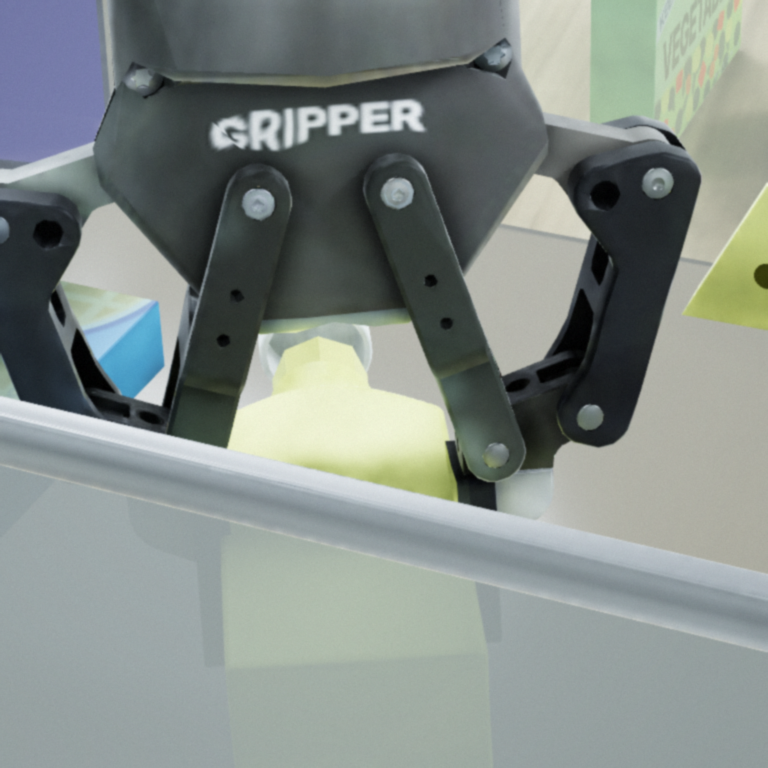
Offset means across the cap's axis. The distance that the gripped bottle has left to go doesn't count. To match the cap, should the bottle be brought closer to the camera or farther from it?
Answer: Farther
